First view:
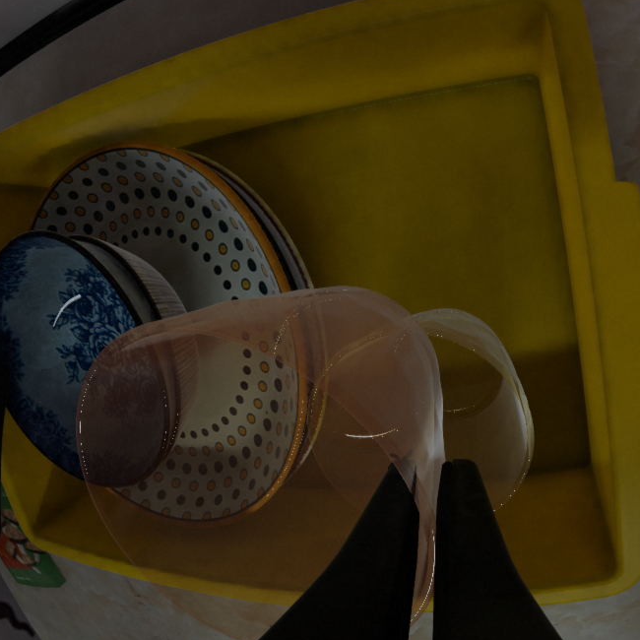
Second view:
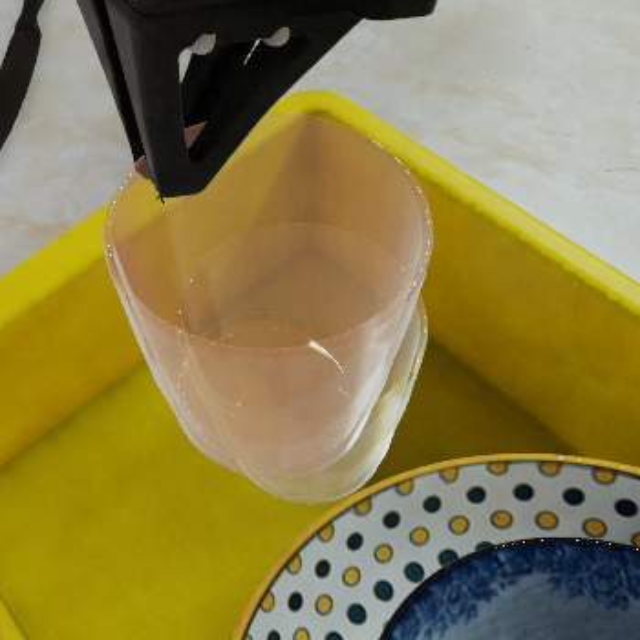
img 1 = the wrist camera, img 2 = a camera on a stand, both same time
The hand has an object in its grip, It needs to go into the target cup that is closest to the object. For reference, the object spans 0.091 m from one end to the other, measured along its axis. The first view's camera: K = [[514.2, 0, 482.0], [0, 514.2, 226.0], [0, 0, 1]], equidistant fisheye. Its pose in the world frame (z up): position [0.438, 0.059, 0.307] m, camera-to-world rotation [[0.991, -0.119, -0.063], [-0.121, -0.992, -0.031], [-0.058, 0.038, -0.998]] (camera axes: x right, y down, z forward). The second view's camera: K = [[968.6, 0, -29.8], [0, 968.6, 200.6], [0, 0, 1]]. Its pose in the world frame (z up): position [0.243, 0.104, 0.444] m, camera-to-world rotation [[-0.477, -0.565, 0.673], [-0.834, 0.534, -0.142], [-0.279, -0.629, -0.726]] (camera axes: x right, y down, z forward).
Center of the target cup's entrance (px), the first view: (416, 439)
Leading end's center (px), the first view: (352, 371)
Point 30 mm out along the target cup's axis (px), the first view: (399, 480)
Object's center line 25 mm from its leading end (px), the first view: (329, 399)
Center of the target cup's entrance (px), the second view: (296, 316)
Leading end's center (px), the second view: (267, 393)
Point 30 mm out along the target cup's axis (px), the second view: (293, 267)
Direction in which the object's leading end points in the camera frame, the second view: [0.24, 0.65, 0.72]
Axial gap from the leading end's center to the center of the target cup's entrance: 2 mm
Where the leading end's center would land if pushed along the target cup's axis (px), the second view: (268, 397)
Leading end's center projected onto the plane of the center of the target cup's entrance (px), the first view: (354, 369)
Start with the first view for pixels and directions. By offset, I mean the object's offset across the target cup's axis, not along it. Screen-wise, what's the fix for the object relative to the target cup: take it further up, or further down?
Take it further down on the screen.
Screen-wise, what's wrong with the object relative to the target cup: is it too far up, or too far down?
It's too far up on the screen.
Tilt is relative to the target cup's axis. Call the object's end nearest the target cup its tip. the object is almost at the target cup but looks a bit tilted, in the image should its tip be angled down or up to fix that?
its tip should be angled down.
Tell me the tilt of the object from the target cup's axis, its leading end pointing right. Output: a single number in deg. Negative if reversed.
-0.5
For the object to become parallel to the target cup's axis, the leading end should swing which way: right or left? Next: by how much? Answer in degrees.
Right, 0.5 degrees
